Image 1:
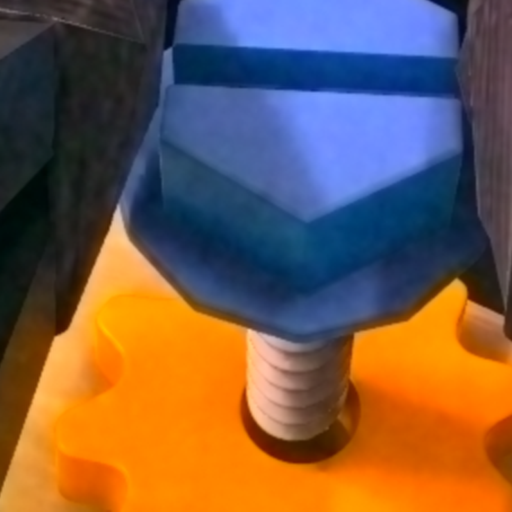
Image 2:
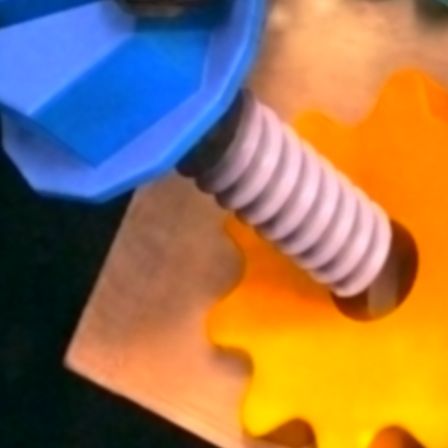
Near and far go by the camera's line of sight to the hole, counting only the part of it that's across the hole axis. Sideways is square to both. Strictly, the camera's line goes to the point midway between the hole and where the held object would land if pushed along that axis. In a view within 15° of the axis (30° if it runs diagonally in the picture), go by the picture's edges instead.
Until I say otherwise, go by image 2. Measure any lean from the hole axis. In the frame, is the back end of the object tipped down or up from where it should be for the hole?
up

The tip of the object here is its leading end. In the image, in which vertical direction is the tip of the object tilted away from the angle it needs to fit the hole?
Down

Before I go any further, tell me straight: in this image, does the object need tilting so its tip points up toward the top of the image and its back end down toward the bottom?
Yes
